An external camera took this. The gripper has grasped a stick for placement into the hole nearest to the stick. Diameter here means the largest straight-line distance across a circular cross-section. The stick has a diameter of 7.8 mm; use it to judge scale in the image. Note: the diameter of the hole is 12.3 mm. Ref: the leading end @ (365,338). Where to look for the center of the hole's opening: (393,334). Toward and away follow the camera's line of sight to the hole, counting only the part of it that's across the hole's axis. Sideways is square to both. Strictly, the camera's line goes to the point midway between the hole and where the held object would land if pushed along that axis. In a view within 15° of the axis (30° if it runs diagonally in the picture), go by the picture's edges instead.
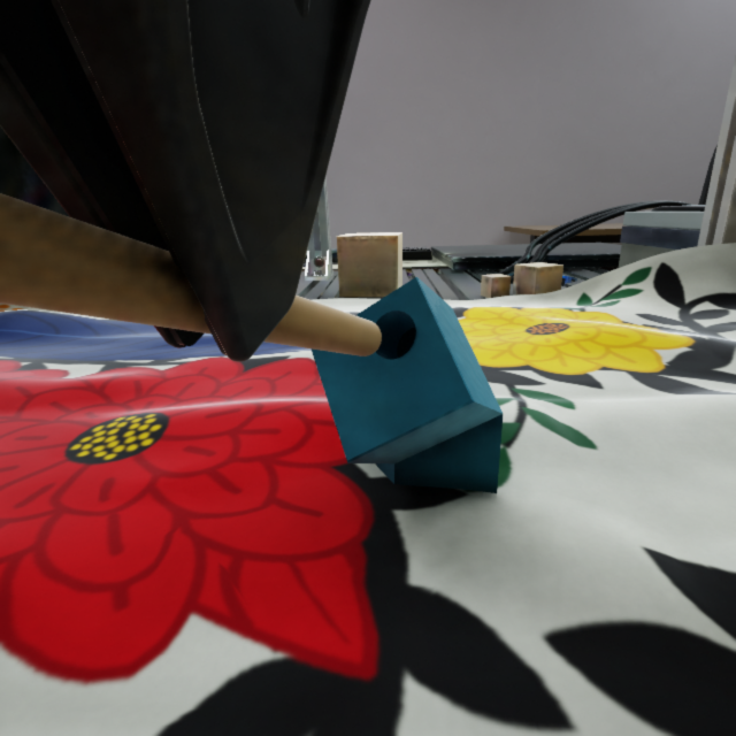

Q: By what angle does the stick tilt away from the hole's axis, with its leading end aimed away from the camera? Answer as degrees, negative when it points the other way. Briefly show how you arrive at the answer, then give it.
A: If it were straight, the stick would be seen about 34° from end-on
It's seen about 23° from end-on
Its tail end leans 34 - 23 = 11° toward the camera, so its leading end points away from the camera
=> 11
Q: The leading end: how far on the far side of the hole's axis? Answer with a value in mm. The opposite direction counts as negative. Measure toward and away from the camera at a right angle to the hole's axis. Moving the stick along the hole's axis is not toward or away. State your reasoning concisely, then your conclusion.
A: Leading end at (365,338), hole at (393,334)
Gap along the axis ≈ 15.2 mm
Pushed straight in, it lands at (396,353)
Its miss has a component of 12.1 px toward the camera
Scale that way ≈ 3.55 px/mm
Offset = 12.1 / 3.55 = 3.4 mm
=> -3.4
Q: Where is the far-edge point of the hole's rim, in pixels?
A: (374,325)
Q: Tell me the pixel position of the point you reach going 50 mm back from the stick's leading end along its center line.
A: (194,296)
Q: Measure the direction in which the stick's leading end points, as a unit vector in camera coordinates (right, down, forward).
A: [0.38, 0.03, 0.92]
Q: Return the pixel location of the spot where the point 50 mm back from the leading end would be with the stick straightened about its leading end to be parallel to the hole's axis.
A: (159,238)
